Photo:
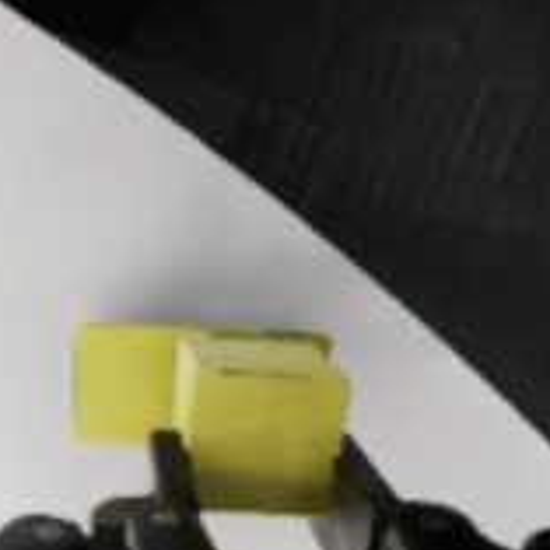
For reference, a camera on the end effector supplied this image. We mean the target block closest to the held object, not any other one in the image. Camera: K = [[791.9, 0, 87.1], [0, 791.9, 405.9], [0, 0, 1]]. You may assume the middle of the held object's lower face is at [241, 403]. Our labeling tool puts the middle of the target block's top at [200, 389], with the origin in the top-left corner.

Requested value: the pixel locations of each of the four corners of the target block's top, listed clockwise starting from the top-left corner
[75, 320], [334, 334], [324, 457], [69, 443]

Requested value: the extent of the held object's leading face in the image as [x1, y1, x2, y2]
[168, 335, 317, 467]

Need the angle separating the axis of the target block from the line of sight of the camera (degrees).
7

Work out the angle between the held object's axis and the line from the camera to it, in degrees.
21

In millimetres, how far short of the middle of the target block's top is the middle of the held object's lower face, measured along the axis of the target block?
Unclear when looking along the axis: about 0 to 10 mm. A look from the side would help.

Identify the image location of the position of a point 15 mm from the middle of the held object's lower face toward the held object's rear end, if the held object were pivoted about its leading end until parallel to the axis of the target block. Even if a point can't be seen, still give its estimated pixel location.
[252, 409]

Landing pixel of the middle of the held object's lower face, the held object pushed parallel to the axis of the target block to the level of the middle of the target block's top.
[237, 401]

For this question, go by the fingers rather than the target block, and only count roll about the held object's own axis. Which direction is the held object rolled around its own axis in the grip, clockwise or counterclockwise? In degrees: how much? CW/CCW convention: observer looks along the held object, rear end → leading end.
2° clockwise

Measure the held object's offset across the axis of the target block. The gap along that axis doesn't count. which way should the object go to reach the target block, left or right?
left

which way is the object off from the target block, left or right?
right

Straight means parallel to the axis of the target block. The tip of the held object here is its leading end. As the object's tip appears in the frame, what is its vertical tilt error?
Tip tilted up

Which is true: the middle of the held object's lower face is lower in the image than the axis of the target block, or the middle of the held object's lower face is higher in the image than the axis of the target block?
lower
